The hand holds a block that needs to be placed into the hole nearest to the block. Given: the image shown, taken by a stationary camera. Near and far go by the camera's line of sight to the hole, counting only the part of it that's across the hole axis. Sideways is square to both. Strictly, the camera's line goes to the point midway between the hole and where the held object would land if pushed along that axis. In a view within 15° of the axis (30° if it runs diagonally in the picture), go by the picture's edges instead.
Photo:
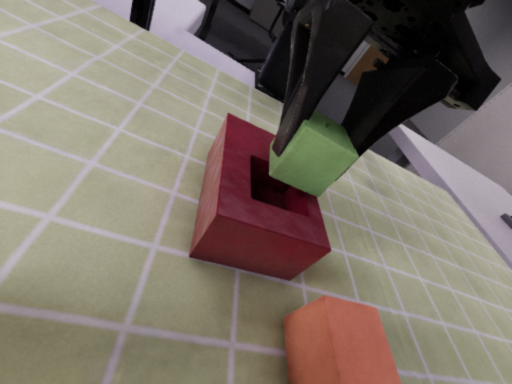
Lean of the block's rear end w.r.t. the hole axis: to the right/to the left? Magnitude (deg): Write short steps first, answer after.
Lower end at [293, 169]
30 mm back along its center line: [323, 133]
If it were straight, that would be at [323, 133]
The difference has a component of 0.1 px to the left
At about 1.79 px/mm, that's 0.1 / 1.79 = 0.1 mm
Its rear end leans asin(0.1 / 30) = 0° that way
Answer: 0 deg
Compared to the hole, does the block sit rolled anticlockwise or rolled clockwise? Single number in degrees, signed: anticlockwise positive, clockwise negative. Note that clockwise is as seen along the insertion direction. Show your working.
Across its lower end, its midline runs from [269, 157] to [316, 181]
Matched to the hole, that would run from [269, 159] to [315, 179]
So it's rolled about 6° clockwise
Answer: -6
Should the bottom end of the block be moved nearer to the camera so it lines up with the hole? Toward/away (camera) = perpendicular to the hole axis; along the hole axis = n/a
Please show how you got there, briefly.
Lower end at [293, 169], hole at [279, 185]
Gap along the axis ≈ 4.8 mm
Pushed straight in, it lands at [289, 174]
Its miss has a component of 14.2 px further from the camera
Scale that way ≈ 0.85 px/mm
Offset = 14.2 / 0.85 = 16.7 mm
Answer: Yes
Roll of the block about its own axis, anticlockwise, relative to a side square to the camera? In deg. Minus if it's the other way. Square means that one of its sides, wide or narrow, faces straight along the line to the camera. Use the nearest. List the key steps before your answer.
Across its lower end, its midline runs from [269, 157] to [316, 181]
Square to the camera, that would run from [271, 152] to [315, 187]
So it's rolled about 25° anticlockwise
Answer: +25
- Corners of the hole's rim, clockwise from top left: [250, 153], [300, 175], [311, 219], [250, 198]
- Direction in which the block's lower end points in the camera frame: [-0.48, 0.63, 0.61]
